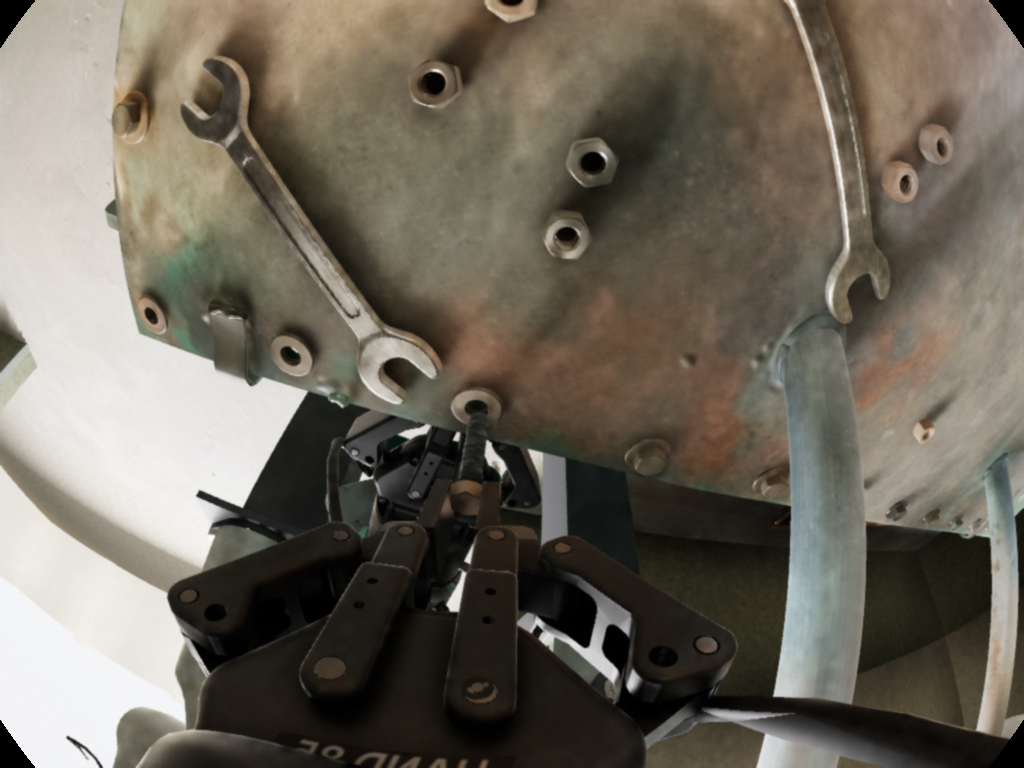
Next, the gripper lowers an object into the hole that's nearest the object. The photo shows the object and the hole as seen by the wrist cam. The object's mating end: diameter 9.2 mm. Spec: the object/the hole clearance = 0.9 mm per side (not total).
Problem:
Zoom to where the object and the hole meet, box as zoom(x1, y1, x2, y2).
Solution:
zoom(440, 390, 550, 500)
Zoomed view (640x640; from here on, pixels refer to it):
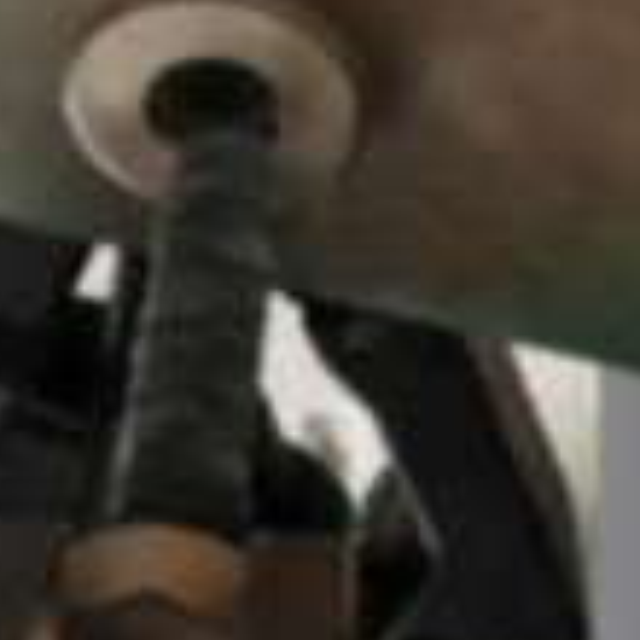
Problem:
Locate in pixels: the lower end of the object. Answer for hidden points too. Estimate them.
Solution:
(228, 164)
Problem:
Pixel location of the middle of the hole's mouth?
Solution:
(214, 110)
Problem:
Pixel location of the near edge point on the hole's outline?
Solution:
(224, 56)
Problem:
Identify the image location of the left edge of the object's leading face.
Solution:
(169, 154)
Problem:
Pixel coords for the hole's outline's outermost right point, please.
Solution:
(286, 123)
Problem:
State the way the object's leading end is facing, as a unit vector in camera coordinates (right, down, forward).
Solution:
[0.05, -0.64, 0.77]
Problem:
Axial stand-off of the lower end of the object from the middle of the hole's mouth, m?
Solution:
0.0028 m
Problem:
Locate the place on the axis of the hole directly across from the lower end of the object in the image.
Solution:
(209, 134)
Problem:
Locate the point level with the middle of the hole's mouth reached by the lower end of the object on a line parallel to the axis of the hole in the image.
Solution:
(232, 139)
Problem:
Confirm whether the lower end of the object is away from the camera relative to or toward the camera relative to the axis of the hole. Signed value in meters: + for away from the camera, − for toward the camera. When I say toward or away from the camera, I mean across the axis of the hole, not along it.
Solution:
0.0027
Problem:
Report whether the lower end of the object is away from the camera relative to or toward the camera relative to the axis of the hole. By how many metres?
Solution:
Away, 0.0027 m
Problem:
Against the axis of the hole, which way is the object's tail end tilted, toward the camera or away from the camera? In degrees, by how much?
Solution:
Away, 1 degree
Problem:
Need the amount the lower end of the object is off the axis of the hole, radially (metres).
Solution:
0.0032 m
